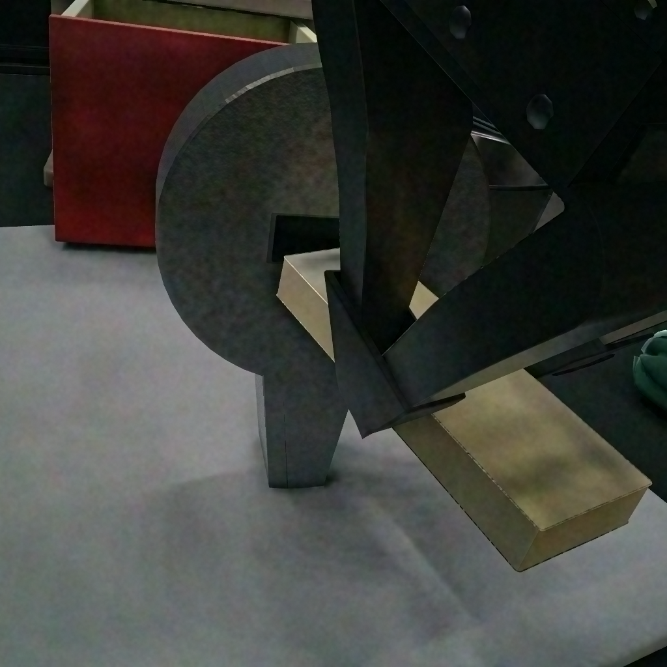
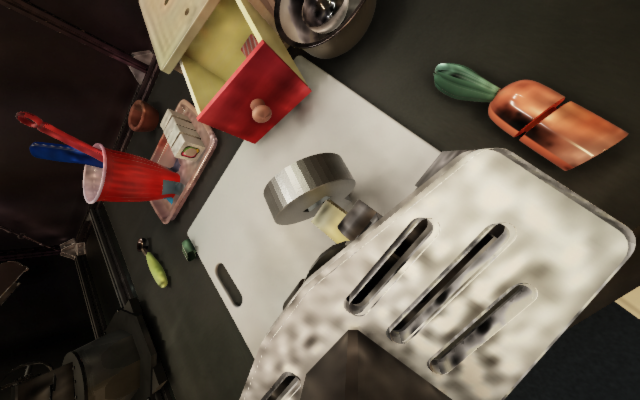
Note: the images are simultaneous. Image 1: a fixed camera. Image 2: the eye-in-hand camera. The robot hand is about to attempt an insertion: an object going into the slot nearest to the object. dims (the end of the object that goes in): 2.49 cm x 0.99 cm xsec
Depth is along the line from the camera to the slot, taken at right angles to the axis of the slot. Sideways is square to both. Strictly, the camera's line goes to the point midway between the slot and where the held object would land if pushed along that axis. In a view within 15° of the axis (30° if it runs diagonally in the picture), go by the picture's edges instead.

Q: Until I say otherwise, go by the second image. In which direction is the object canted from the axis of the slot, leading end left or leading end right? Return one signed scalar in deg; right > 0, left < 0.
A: -24

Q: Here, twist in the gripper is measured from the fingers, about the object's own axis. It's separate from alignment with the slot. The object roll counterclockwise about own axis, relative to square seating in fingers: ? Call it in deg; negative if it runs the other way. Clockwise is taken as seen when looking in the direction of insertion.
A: 0

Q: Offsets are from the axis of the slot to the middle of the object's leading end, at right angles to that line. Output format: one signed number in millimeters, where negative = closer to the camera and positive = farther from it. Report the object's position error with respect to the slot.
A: 4.6

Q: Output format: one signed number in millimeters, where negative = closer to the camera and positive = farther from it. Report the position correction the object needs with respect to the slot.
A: -4.6

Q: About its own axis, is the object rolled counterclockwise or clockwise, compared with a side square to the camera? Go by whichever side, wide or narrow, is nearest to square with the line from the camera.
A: counterclockwise

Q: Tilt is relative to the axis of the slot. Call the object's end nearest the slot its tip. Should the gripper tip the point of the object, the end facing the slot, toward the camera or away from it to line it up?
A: Toward the camera

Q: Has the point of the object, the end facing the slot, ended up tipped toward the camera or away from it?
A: Away from it
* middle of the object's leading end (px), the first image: [325, 267]
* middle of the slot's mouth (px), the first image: [330, 241]
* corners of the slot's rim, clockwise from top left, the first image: [275, 215], [389, 220], [381, 265], [271, 261]
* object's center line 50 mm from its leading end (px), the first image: [470, 411]
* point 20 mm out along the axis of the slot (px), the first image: [349, 279]
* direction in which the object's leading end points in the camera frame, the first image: [-0.53, -0.57, 0.62]
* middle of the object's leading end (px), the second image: [320, 210]
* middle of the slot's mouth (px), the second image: [316, 204]
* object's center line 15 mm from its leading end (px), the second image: [333, 220]
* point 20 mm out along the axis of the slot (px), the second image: [327, 224]
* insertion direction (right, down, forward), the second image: [-0.44, -0.85, 0.28]
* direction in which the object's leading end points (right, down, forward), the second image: [-0.76, -0.59, 0.28]
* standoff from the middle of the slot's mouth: 5.1 mm
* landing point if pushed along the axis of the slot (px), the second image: [317, 205]
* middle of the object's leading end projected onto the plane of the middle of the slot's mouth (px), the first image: [321, 258]

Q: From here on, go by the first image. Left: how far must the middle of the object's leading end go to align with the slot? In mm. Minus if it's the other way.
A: -3.6
